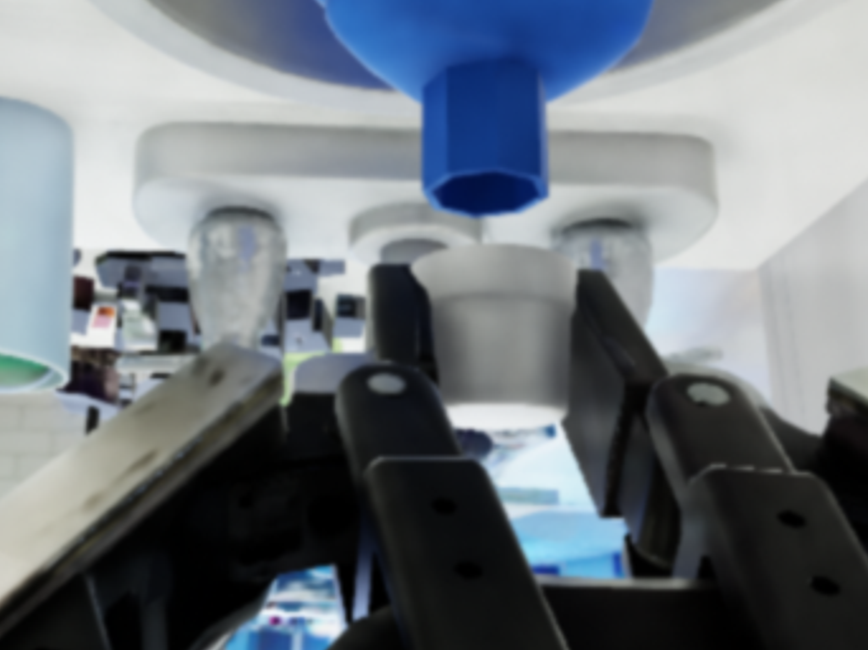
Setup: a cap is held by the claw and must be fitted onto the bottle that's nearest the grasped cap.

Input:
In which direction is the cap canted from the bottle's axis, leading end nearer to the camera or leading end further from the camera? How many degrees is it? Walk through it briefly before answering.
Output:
If it were straight, the cap would be seen about 70° from end-on
It's seen about 71° from end-on
Its rear end leans 71 - 70 = 1° further from the camera, so its leading end points nearer to the camera
Answer: 1 degree nearer
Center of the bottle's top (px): (485, 194)
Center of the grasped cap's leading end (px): (490, 271)
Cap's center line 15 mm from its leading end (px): (492, 365)
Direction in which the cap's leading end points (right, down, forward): [0.05, -0.95, 0.31]
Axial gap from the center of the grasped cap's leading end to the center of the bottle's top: 13.6 mm
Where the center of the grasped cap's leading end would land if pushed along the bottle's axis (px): (489, 190)
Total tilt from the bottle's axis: 1 degree
